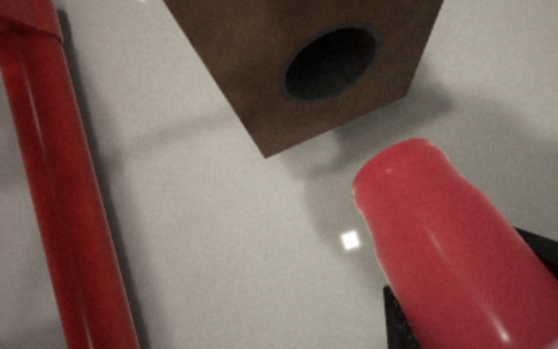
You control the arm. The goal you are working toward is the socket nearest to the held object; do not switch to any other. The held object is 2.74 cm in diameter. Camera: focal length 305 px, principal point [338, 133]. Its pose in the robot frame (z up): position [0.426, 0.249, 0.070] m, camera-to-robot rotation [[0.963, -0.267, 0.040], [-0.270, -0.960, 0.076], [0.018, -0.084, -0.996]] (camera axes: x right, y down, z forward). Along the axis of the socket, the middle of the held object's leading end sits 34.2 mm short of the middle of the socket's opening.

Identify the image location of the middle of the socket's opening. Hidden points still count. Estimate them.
[332, 67]

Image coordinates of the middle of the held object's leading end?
[393, 170]

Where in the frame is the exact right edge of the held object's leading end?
[433, 145]

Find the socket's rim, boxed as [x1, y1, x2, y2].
[284, 27, 376, 99]

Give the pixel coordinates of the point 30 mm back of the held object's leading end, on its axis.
[471, 290]

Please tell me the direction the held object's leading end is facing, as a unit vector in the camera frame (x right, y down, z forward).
[-0.40, -0.70, 0.59]

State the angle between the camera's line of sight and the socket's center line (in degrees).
57.3 degrees

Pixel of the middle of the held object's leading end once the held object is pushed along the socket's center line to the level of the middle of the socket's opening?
[334, 70]

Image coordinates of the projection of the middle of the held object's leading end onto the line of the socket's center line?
[392, 170]

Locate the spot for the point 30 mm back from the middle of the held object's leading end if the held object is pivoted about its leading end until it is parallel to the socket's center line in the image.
[464, 290]

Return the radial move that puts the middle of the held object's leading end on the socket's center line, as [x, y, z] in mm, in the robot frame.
[-0.6, 0.4, 1.7]

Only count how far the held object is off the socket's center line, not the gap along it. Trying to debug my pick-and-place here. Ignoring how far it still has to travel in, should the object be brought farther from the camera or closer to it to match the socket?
Closer

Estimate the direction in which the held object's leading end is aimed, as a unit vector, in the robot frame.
[-0.17, 0.83, -0.53]

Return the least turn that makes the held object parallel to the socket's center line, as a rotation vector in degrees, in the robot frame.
[14, 3, 0]

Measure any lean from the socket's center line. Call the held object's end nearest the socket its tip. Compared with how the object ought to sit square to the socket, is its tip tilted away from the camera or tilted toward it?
Away from the camera

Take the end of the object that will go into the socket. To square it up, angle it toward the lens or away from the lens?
Toward the lens
